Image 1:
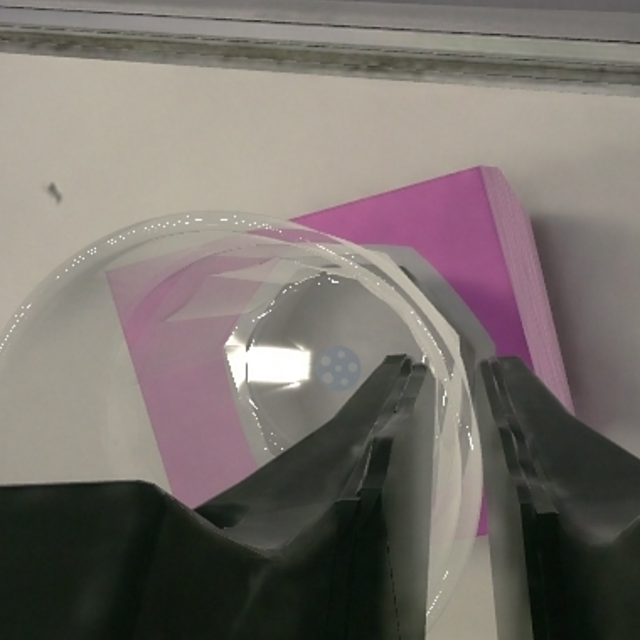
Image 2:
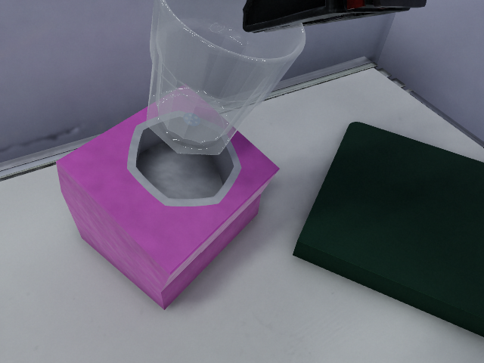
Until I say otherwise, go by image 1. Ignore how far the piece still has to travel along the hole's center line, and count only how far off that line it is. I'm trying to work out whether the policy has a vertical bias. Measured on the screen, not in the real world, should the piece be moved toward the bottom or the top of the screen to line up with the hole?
Bottom
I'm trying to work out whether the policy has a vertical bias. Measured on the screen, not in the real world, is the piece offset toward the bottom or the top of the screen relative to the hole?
Top
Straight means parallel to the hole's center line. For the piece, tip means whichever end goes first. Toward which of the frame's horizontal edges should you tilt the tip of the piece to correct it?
Toward the top edge
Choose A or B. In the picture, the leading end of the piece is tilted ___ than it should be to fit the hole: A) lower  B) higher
A
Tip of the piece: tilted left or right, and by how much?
Left by 6°
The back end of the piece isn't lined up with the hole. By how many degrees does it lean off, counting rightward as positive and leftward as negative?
+6°
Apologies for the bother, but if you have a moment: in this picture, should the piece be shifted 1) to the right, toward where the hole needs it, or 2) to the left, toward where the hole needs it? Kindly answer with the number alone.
2
